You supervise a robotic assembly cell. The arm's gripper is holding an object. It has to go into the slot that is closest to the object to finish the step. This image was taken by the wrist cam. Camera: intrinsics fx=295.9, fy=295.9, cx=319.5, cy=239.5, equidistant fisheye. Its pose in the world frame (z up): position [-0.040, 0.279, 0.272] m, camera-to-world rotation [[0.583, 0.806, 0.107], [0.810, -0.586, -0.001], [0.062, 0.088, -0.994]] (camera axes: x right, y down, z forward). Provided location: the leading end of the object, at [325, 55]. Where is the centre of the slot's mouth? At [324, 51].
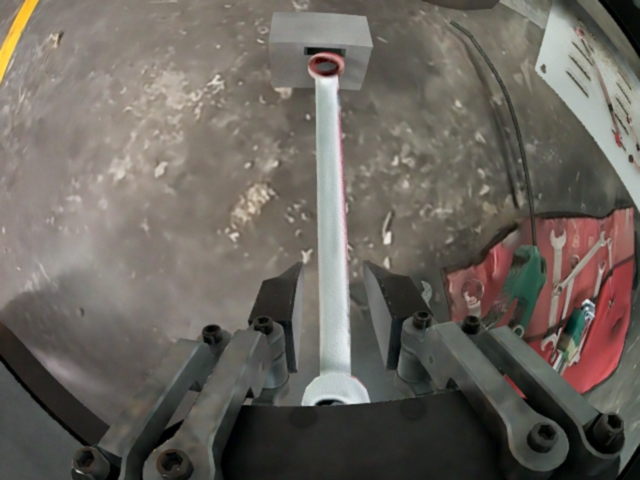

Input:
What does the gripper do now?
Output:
Roll the object 7 degrees clockwise, as seen from its back end. Then guide it straight in.
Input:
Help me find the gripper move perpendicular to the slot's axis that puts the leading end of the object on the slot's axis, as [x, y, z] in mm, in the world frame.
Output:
[-0.3, -0.2, 0.3]
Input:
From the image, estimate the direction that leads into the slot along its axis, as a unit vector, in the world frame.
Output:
[-0.77, 0.55, -0.34]
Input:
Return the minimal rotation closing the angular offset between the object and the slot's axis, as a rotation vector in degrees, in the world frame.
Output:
[0, 0, 0]
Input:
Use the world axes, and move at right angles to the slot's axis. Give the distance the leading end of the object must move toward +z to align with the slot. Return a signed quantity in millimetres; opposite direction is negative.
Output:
0
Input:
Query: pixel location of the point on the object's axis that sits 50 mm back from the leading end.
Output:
[328, 109]
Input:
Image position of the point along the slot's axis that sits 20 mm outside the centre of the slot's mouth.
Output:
[325, 70]
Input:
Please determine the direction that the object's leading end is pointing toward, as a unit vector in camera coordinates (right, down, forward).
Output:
[-0.02, -0.97, 0.25]
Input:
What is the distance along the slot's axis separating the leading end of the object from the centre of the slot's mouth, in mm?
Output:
4 mm
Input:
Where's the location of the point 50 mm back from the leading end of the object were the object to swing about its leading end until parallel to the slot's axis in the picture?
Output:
[328, 108]
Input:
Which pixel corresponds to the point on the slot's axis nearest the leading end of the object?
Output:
[325, 55]
